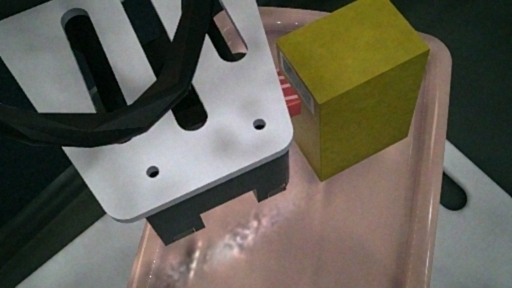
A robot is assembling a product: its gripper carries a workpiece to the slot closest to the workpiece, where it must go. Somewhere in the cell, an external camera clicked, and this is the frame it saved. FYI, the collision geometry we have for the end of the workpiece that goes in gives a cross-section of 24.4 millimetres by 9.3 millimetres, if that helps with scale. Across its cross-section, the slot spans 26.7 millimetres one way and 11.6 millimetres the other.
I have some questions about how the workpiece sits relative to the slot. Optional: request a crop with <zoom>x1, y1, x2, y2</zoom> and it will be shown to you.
<zoom>240, 20, 350, 130</zoom>
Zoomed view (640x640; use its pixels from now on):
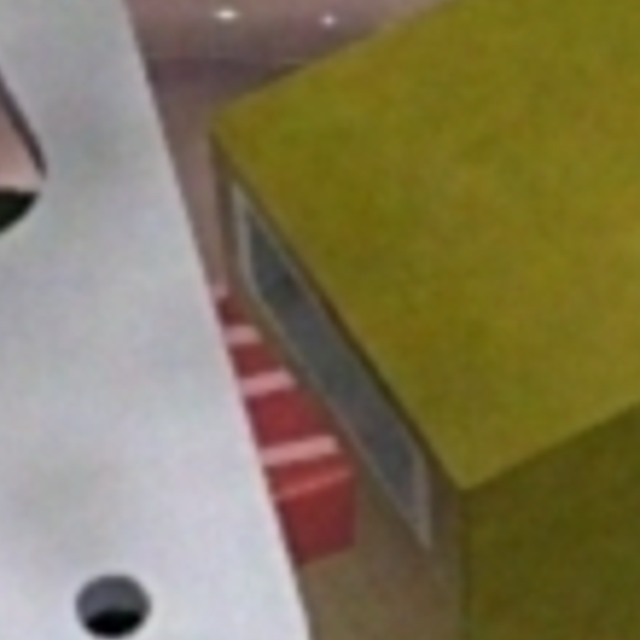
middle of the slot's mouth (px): (330, 364)
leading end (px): (286, 407)
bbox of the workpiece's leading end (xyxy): [214, 271, 362, 547]
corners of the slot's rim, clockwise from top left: (244, 202), (413, 447), (416, 527), (253, 287)
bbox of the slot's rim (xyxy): [244, 202, 416, 527]
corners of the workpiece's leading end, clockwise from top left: (214, 271), (362, 468), (361, 547), (216, 351)
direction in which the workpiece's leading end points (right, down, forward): [0.90, -0.35, 0.24]
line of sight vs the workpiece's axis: 71 deg
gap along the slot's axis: 6 mm
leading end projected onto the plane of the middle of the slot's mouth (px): (350, 375)

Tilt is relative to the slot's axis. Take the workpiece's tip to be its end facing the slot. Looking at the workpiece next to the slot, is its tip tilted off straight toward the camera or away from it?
Its tip is tilted off away from the camera.

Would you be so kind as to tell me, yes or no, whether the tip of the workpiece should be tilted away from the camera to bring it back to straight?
No

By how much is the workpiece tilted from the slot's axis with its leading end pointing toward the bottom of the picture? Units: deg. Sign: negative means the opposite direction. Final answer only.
6

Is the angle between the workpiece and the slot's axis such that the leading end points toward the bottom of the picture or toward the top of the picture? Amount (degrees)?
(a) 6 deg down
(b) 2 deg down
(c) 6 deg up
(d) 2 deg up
a

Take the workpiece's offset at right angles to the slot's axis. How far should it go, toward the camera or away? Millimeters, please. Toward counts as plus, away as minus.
-4 mm

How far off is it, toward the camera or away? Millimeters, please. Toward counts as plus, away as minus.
+4 mm

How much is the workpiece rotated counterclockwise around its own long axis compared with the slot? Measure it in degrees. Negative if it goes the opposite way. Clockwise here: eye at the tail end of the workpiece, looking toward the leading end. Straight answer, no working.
9

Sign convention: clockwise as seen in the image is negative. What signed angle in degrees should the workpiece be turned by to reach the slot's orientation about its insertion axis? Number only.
-9
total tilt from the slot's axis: 8 deg
